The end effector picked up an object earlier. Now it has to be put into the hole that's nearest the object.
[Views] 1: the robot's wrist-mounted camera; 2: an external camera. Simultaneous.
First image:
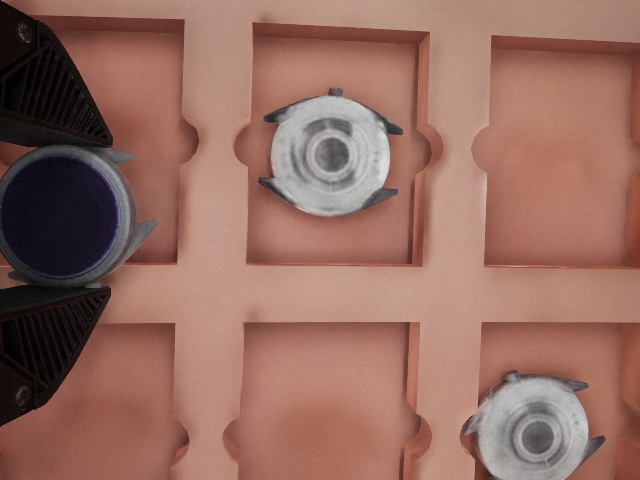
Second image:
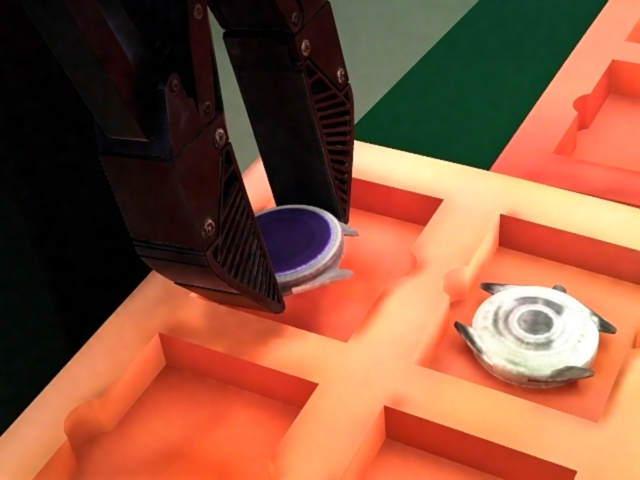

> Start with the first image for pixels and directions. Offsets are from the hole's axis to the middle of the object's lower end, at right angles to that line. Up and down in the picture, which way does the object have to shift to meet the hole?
Up

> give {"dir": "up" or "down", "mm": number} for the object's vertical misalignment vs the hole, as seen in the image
{"dir": "down", "mm": 23.7}

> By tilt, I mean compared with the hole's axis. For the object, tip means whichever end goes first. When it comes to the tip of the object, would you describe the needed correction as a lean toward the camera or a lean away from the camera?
Away

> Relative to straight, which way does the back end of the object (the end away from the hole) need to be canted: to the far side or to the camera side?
Camera side
